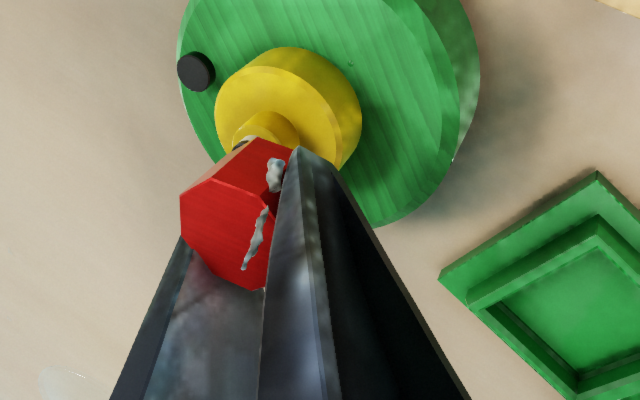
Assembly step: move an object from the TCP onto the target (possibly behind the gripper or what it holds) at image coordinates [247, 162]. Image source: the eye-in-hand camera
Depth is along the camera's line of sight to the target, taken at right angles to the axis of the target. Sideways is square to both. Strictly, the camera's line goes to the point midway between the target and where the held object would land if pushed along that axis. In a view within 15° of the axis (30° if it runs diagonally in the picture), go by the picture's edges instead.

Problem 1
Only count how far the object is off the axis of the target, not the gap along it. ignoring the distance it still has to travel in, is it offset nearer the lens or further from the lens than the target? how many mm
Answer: nearer the lens, 8.1 mm
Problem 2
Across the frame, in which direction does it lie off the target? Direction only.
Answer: right
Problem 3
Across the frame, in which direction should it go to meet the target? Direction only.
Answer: left
